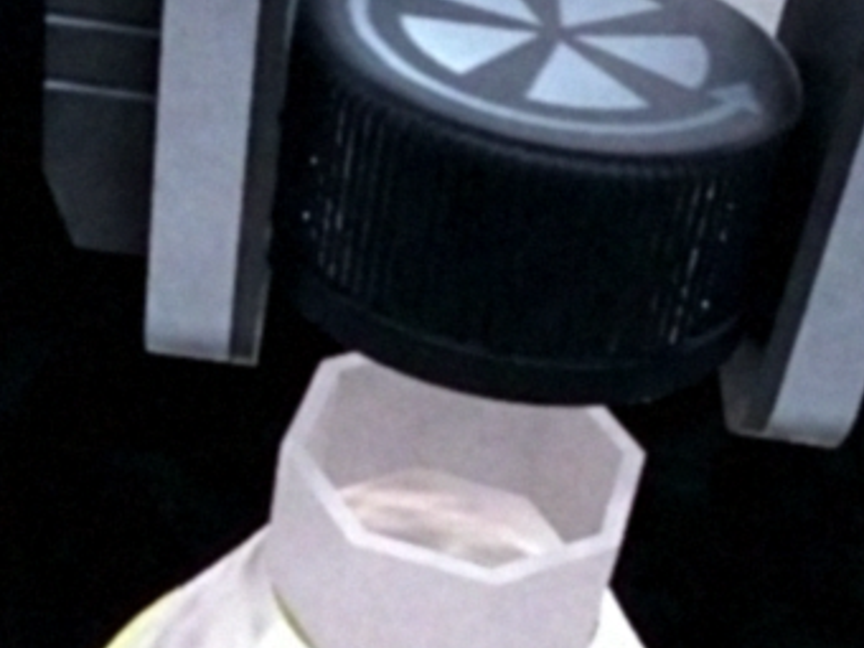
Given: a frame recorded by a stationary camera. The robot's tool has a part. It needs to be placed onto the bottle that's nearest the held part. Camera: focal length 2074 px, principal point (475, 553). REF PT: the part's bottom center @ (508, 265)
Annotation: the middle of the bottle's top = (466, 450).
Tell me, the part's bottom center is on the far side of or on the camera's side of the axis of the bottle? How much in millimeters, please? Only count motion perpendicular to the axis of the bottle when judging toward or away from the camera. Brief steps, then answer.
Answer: Bottom at (508, 265), bottle at (466, 450)
Gap along the axis ≈ 16.4 mm
Pushed straight on, it lands at (466, 451)
Its miss has a component of 2.0 px towards the camera
Scale that way ≈ 9.51 px/mm
Offset = 2.0 / 9.51 = 0.2 mm
=> Camera's side, 0.2 mm
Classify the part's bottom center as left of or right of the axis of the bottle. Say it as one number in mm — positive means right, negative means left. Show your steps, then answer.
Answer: Bottom at (508, 265), bottle at (466, 450)
Gap along the axis ≈ 16.4 mm
Pushed straight on, it lands at (466, 451)
Its miss has a component of 0.1 px left
Scale that way ≈ 14.32 px/mm
Offset = 0.1 / 14.32 = 0.0 mm
=> 0.0
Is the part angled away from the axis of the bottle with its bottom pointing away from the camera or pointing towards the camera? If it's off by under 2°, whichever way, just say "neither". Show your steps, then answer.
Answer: If it were straight, the part would be seen about 54° from end-on
It's seen about 60° from end-on
Its tail end leans 60 - 54 = 6° away from the camera, so its bottom points towards the camera
=> Towards
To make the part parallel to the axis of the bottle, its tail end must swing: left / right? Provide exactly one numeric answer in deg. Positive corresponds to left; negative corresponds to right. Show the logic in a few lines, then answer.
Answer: Bottom at (508, 265)
10 mm back along its center line: (536, 125)
If it were straight, that would be at (537, 134)
The difference has a component of 2.8 px left
At about 16.37 px/mm, that's 2.8 / 16.37 = 0.2 mm
Its tail end leans asin(0.2 / 10) = 1° that way, so its bottom points right
=> -1
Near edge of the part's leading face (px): (477, 399)
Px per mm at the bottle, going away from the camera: 9.5
